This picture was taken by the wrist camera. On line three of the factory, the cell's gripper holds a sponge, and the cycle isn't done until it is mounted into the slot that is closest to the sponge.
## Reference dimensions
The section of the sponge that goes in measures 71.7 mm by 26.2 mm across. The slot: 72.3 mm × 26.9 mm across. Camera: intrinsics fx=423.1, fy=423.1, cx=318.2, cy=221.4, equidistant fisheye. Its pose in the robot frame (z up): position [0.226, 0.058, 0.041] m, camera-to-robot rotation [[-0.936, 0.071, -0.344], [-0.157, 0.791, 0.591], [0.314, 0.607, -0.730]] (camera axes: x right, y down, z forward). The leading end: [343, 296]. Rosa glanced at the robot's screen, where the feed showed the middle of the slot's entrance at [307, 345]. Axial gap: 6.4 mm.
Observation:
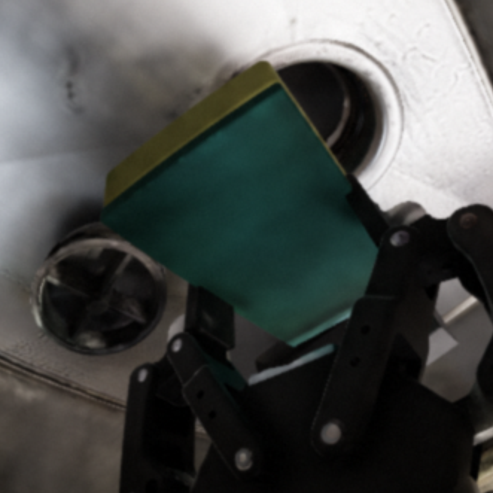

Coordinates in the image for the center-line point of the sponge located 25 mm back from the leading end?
[322, 276]
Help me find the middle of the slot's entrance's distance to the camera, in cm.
23.2 cm
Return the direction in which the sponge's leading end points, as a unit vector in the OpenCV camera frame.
[0.45, 0.52, 0.73]
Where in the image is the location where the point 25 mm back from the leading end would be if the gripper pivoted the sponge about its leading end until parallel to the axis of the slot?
[317, 277]
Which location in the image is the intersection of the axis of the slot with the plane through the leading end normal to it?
[300, 341]
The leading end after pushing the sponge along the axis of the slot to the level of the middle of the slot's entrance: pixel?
[350, 301]
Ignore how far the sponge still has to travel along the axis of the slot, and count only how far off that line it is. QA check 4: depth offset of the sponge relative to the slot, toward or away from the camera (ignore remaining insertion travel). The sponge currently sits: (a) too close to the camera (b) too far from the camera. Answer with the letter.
a
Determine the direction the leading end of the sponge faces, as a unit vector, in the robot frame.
[-0.63, 0.77, -0.07]
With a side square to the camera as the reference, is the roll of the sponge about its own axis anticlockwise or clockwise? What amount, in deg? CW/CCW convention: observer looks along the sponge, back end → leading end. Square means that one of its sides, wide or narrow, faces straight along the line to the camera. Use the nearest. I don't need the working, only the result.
19.3° clockwise
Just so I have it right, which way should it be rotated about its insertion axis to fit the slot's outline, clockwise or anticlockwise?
Anticlockwise
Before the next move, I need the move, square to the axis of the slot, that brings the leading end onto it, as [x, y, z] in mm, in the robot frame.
[22.9, 23.3, 7.3]
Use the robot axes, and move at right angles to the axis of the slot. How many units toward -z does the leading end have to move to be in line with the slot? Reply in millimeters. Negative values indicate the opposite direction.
-7
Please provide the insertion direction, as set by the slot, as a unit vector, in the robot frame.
[-0.71, 0.70, 0.00]
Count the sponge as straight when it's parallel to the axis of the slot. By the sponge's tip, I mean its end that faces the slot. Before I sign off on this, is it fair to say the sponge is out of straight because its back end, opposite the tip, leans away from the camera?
No
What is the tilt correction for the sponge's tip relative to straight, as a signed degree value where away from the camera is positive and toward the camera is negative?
-6.6°
